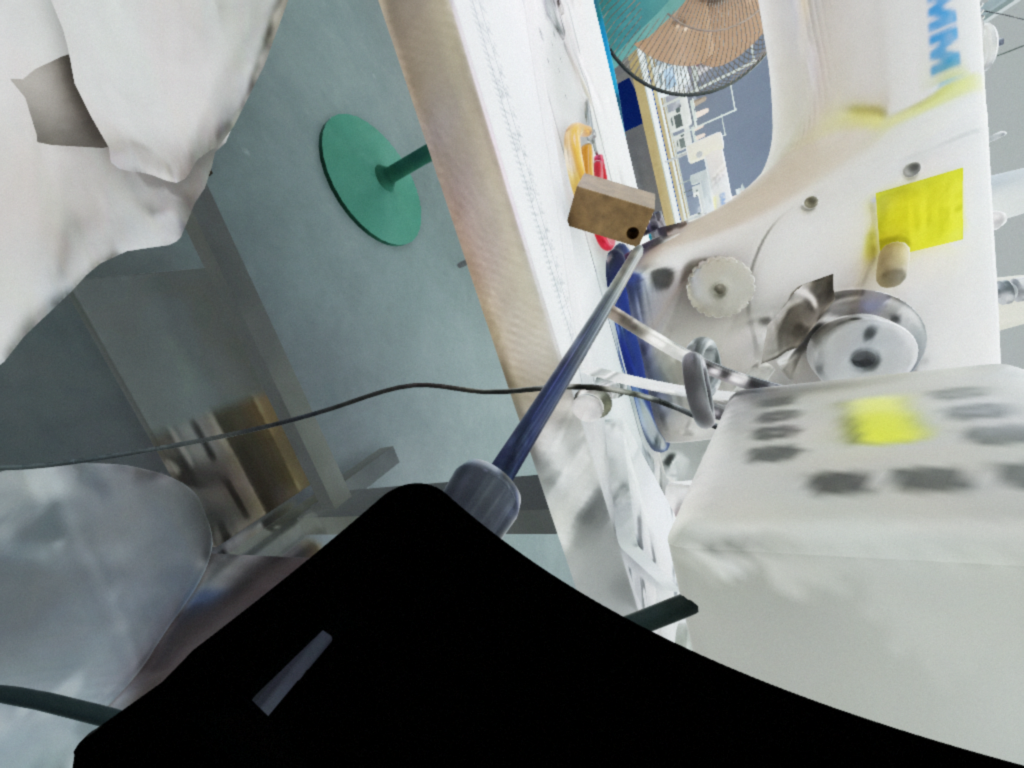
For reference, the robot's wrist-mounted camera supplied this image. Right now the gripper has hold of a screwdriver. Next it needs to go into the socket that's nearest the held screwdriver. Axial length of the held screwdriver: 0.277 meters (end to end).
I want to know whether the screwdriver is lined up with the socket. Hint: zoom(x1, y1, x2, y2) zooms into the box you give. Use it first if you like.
zoom(610, 190, 710, 290)
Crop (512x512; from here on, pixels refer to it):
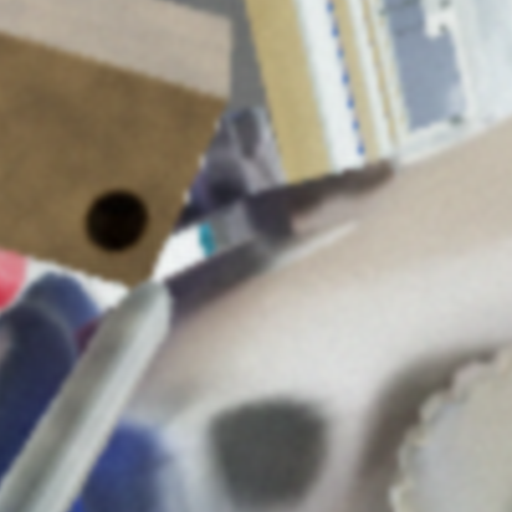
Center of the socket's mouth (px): (116, 222)
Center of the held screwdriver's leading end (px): (158, 287)
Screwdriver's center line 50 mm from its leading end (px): (59, 438)
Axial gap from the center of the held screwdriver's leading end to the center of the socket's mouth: 24.1 mm
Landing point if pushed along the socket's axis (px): (165, 213)
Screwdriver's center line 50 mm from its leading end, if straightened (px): (140, 482)
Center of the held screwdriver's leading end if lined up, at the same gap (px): (105, 295)

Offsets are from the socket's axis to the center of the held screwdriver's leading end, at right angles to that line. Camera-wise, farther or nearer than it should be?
Nearer

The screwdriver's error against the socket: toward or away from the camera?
Toward

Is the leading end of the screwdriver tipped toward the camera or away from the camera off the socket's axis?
Away

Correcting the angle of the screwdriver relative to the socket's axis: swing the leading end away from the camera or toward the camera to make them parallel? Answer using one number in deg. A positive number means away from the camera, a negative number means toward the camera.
-4
